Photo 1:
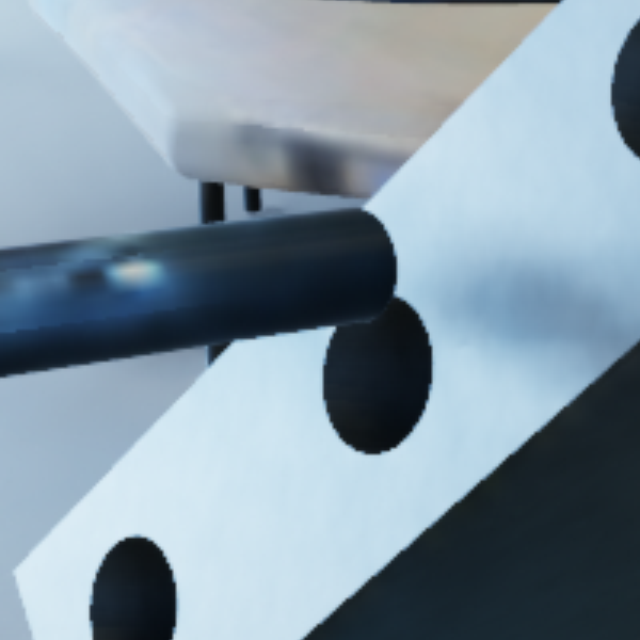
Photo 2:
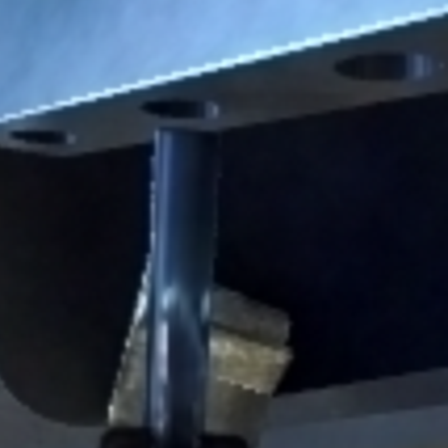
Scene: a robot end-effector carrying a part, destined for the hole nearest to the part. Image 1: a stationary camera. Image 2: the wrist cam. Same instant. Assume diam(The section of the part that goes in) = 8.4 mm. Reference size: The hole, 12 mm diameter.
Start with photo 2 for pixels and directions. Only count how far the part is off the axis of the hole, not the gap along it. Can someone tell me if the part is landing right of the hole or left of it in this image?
It's landing right of it.
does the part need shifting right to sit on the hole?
no
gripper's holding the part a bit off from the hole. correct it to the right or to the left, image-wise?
to the left
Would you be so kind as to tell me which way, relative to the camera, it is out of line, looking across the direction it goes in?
Toward the camera
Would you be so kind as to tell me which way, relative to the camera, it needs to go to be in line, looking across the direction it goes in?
Away from the camera
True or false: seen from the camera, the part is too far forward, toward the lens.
True
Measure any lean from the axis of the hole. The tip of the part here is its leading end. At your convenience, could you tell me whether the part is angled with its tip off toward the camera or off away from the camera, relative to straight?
Toward
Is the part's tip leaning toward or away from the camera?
It's leaning toward the camera.
